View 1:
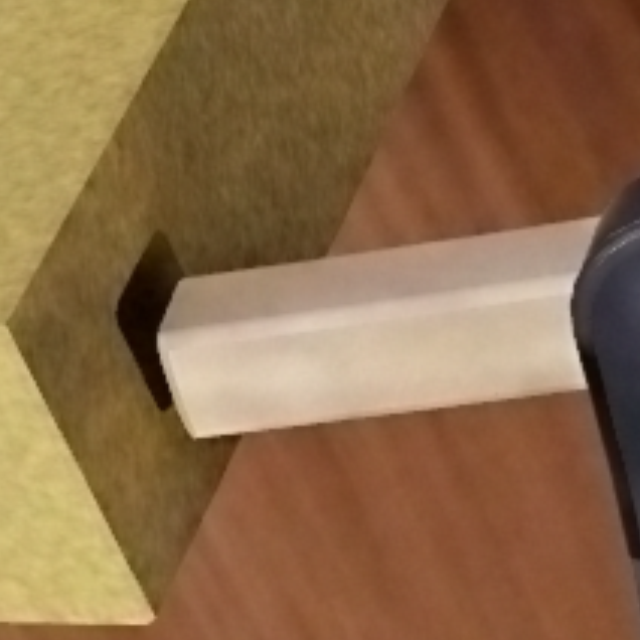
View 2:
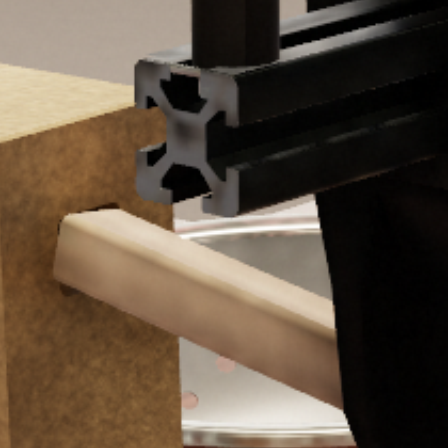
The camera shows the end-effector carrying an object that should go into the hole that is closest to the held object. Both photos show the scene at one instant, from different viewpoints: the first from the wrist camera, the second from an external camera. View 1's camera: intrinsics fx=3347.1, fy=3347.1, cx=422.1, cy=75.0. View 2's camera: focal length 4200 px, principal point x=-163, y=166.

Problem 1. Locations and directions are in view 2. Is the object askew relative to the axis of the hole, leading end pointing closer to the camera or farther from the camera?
Closer

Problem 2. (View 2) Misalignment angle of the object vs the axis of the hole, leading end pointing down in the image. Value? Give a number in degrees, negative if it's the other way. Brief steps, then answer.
Leading end at x=81, y=242
30 mm back along its center line: x=325, y=346
If it were straight, that would be at x=330, y=294
The difference has a component of 52.3 px down in the image
At about 11.54 px/mm, that's 52.3 / 11.54 = 4.5 mm
Its back end leans asin(4.5 / 30) = 9° that way, so its leading end points up in the image
So: -9

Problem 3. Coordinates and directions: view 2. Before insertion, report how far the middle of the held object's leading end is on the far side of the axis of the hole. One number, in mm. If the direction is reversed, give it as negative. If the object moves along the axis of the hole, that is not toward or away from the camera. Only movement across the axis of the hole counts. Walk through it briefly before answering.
View 2: leading end at x=81, y=242, hole at x=90, y=249
View 1: leading end at x=177, y=359, hole at x=161, y=320
Let g be the gap along the axis, d the offset away from view 2's camera, and s the offset downward in view 2
s ≈ -0.5 mm
In view 2 it looks -0.9 mm out along the axis: 0.73 g + 0.68 d = -0.9
In view 1 it looks 0.9 mm out along the axis: 0.87 g - 0.18 d + 0.46 s = 0.9
Solving: g = 0.8 mm, d = -2.2 mm
So: -2.2

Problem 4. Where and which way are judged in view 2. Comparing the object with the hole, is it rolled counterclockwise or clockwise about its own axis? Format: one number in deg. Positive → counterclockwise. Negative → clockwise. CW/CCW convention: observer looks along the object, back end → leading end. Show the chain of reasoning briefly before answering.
Across its leading end, its midline runs from x=76, y=276 to x=87, y=208
Matched to the hole, that would run from x=79, y=275 to x=84, y=208
So it's rolled about 7° clockwise
So: -7

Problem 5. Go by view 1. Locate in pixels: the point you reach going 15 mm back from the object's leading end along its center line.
x=425, y=328

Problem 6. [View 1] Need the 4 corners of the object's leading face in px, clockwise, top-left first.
x=171, y=273, x=211, y=376, x=183, y=445, x=143, y=340

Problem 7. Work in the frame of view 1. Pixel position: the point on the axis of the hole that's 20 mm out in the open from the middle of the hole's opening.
x=480, y=312

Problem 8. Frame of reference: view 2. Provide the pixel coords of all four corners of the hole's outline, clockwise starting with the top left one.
x=56, y=218, x=120, y=199, x=123, y=279, x=60, y=299

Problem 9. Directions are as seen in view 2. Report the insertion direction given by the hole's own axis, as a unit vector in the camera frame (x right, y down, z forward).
[-0.67, -0.14, 0.73]

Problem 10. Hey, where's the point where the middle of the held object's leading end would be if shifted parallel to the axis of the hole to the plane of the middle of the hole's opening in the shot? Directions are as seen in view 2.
x=75, y=240

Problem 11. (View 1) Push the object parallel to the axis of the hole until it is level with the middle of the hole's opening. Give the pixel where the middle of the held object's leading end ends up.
x=165, y=359

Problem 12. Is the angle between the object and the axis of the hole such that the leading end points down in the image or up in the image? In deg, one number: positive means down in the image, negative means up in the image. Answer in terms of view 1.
6

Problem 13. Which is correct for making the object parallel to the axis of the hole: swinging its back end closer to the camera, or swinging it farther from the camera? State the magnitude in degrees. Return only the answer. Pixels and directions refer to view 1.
Closer, 7°
